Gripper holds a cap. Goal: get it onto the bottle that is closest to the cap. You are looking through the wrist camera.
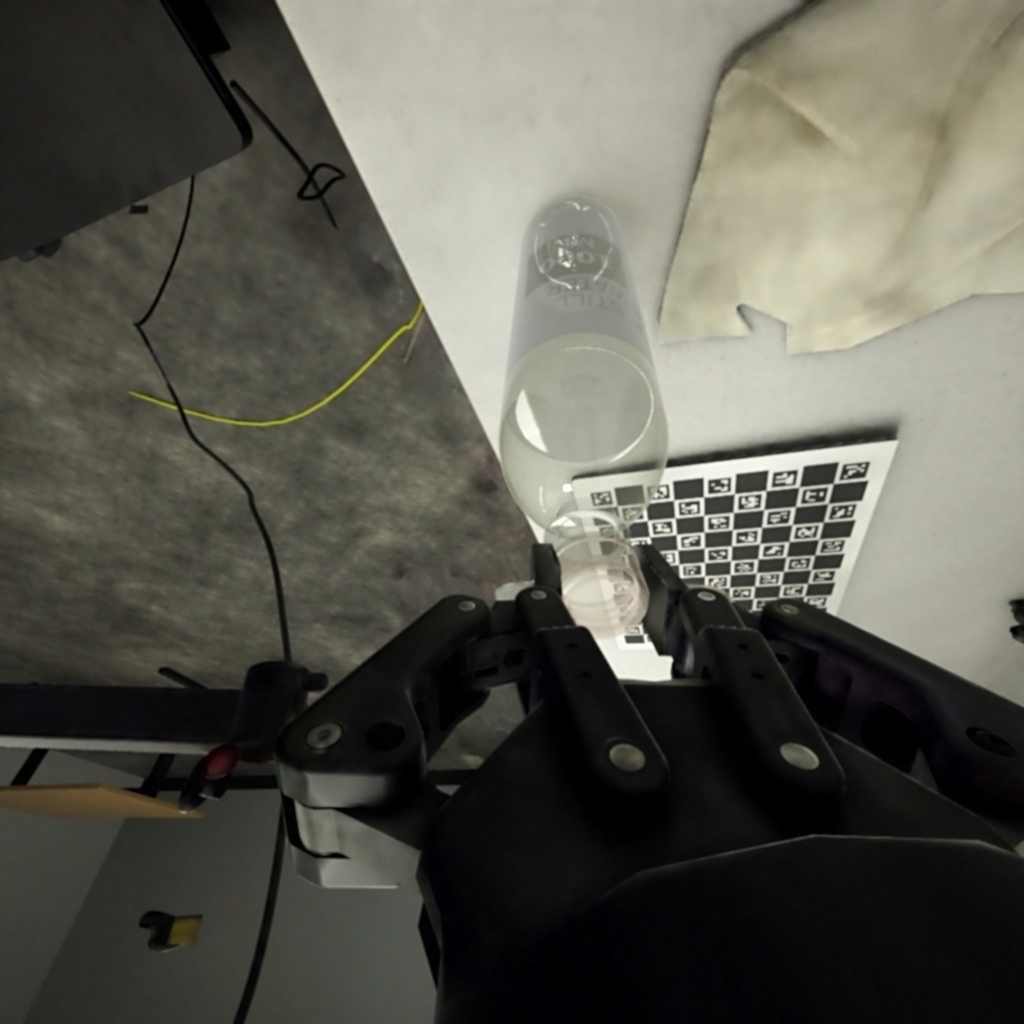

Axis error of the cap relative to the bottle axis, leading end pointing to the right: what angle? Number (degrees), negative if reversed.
-6
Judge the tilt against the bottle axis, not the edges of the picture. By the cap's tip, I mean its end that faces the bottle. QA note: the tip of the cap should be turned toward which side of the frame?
Right
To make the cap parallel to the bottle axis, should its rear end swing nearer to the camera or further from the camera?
Further
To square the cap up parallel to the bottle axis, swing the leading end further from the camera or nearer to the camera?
Nearer
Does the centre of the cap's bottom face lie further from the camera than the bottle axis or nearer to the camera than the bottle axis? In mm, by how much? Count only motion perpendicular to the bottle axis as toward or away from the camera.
1 mm nearer
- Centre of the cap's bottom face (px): [592, 568]
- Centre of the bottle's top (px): [586, 544]
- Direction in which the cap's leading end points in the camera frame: [-0.01, -0.52, 0.85]
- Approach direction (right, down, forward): [0.06, -0.75, 0.66]
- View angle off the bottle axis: 52°
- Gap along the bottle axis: 11 mm
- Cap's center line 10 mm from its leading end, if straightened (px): [593, 593]
